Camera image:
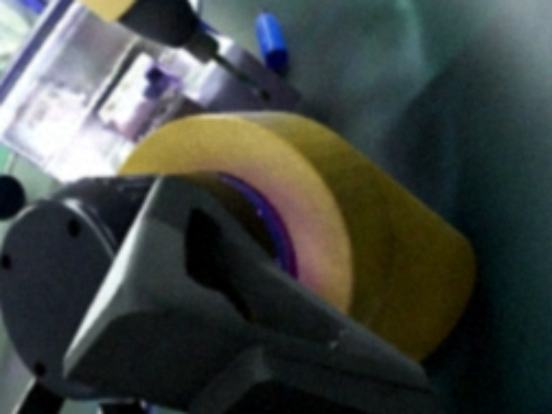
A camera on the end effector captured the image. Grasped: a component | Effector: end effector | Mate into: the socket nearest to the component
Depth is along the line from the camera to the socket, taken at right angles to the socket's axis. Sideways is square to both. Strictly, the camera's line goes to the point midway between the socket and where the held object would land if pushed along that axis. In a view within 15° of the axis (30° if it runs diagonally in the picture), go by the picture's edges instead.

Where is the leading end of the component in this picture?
(210, 263)
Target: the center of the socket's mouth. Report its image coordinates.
(211, 264)
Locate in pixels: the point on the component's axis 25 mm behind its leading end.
(159, 276)
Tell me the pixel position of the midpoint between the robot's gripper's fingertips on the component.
(130, 264)
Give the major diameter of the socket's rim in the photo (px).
187
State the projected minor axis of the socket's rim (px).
153
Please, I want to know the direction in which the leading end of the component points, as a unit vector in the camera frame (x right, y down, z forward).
[0.58, 0.05, 0.81]
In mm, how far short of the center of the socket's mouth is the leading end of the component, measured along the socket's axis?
2.2 mm
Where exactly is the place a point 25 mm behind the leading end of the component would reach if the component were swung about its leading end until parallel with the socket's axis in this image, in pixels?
(161, 281)
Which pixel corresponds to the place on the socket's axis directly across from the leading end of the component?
(208, 265)
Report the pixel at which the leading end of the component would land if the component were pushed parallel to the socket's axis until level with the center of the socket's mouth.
(214, 261)
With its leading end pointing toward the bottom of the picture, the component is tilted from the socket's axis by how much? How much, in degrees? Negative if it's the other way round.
3
